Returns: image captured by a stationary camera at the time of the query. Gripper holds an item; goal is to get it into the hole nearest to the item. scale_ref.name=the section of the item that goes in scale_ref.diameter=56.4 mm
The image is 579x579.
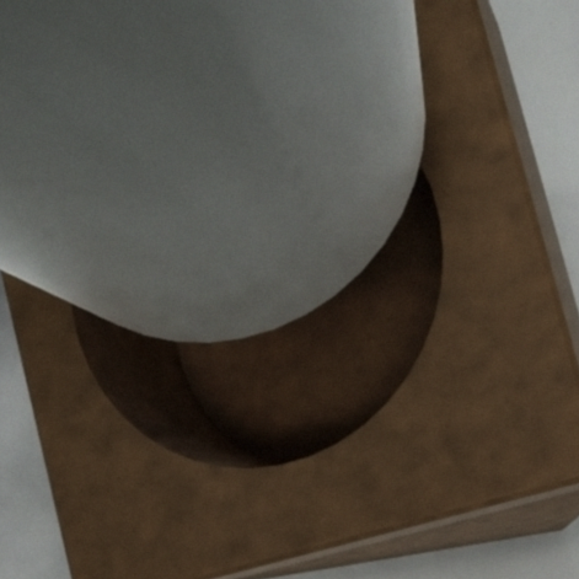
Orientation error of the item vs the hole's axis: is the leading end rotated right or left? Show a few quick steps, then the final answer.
Leading end at [212, 134]
20 mm back along its center line: [155, 54]
If it were straight, that would be at [135, 76]
The difference has a component of 18.4 px right
At about 8.72 px/mm, that's 18.4 / 8.72 = 2.1 mm
Its tail end leans asin(2.1 / 20) = 6° that way, so its leading end points left
Final answer: left

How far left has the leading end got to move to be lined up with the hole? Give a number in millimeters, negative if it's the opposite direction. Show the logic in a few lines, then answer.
Leading end at [212, 134], hole at [246, 269]
Gap along the axis ≈ 24.6 mm
Pushed straight in, it lands at [281, 186]
Its miss has a component of 34.9 px right
Scale that way ≈ 6.53 px/mm
Offset = 34.9 / 6.53 = 5.3 mm
Final answer: +5.3

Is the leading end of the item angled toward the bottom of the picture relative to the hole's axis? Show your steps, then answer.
Leading end at [212, 134]
20 mm back along its center line: [155, 54]
If it were straight, that would be at [135, 76]
The difference has a component of 20.1 px toward the top of the picture
At about 9.53 px/mm, that's 20.1 / 9.53 = 2.1 mm
Its tail end leans asin(2.1 / 20) = 6° that way, so its leading end points toward the bottom of the picture
Final answer: yes

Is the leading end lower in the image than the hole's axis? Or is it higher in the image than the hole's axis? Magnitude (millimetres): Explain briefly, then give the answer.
Leading end at [212, 134], hole at [246, 269]
Gap along the axis ≈ 24.6 mm
Pushed straight in, it lands at [281, 186]
Its miss has a component of 80.2 px toward the top of the picture
Scale that way ≈ 6.94 px/mm
Offset = 80.2 / 6.94 = 11.6 mm
Final answer: higher, 11.6 mm
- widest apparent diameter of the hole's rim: 402 px
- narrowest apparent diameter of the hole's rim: 366 px
